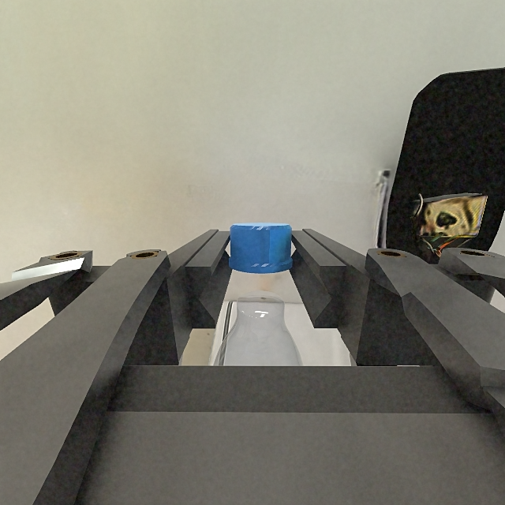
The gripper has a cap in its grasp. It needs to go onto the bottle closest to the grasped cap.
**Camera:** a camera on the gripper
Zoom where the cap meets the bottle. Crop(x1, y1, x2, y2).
crop(190, 190, 360, 360)
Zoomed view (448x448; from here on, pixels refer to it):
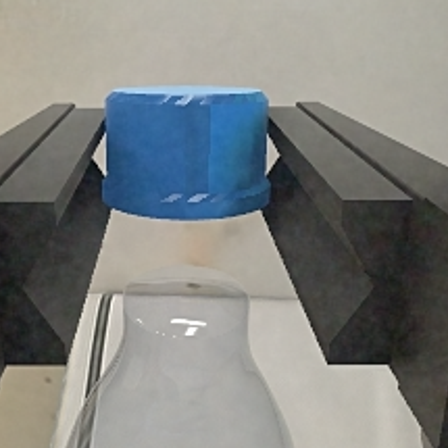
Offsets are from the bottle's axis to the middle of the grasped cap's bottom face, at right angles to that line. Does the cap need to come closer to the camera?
Yes.
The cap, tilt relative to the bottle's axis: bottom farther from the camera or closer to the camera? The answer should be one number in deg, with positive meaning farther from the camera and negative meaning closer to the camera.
-7
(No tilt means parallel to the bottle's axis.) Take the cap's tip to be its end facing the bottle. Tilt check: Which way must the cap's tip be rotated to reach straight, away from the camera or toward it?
The tip must be rotated 7° away from the camera.
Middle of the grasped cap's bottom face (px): (185, 195)
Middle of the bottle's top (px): (185, 296)
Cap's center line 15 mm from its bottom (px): (186, 120)
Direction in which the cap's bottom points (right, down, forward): [0.00, 0.98, 0.20]
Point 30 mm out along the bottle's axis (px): (189, 156)
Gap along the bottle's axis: 20.9 mm
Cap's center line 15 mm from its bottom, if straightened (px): (187, 122)
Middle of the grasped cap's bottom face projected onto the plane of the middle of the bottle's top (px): (183, 288)
